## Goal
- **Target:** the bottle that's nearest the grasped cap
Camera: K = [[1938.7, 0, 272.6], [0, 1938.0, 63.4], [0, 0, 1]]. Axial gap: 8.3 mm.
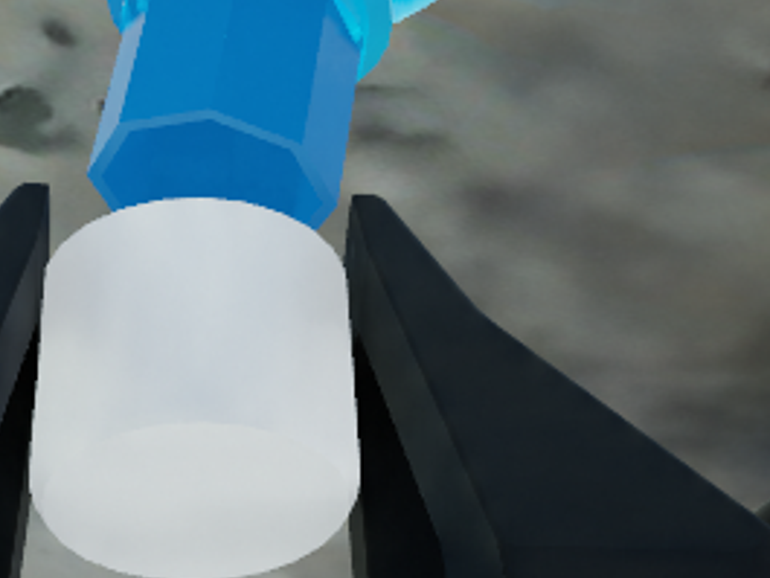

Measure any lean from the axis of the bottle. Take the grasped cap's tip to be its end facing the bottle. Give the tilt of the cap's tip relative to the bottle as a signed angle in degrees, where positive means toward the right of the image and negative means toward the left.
-9.7°
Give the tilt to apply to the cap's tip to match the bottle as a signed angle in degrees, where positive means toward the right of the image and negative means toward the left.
+9.7°
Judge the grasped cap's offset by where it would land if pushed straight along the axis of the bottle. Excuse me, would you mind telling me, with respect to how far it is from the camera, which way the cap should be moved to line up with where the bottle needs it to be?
Nearer the camera
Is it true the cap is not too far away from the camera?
No
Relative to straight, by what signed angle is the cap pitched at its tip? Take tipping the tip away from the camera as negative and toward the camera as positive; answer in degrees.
-3.2°
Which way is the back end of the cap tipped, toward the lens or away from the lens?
Toward the lens
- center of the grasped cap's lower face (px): [194, 294]
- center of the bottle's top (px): [211, 190]
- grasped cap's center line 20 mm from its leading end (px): [195, 467]
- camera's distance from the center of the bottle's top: 19.6 cm
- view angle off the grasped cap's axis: 53.8°
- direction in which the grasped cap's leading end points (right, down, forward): [-0.03, -0.73, 0.68]
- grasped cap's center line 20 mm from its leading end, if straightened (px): [158, 469]
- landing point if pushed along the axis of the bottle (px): [208, 227]
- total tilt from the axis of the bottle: 10.2°
